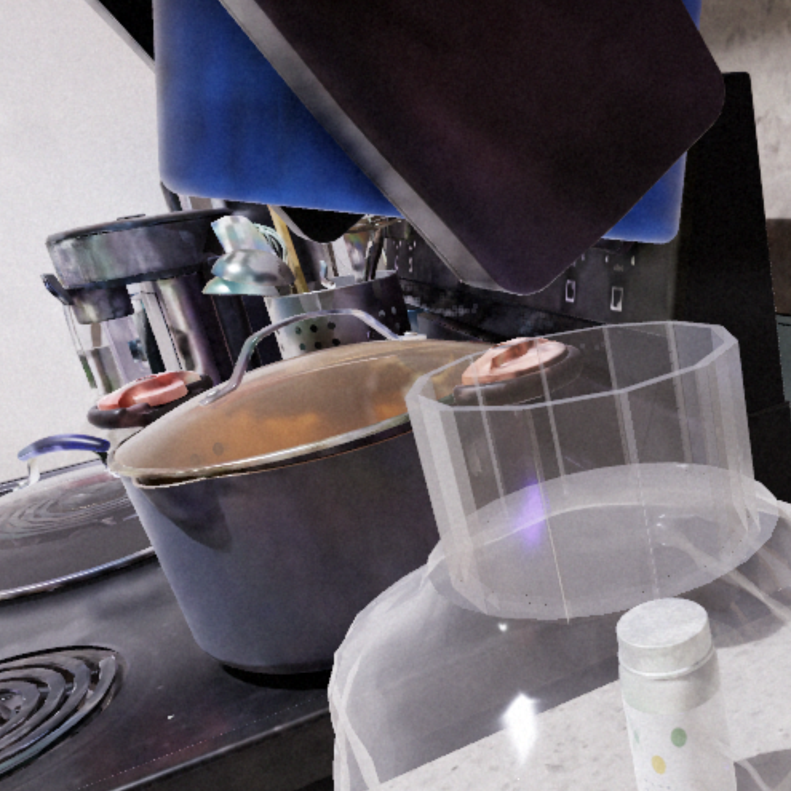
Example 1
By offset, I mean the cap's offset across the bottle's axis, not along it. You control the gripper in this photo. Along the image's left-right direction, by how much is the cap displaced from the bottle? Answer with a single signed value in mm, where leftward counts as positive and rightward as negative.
+10 mm

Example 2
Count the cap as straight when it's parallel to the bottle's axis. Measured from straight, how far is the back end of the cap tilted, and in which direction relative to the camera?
3°, away from the camera

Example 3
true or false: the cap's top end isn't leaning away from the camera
false

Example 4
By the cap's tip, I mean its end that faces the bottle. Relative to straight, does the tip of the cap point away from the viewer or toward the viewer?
toward

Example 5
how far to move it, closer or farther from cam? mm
farther, 14 mm

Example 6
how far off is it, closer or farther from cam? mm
closer, 14 mm

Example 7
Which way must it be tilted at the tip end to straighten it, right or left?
right

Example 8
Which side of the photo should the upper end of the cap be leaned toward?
The left.

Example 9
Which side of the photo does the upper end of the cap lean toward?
The right.
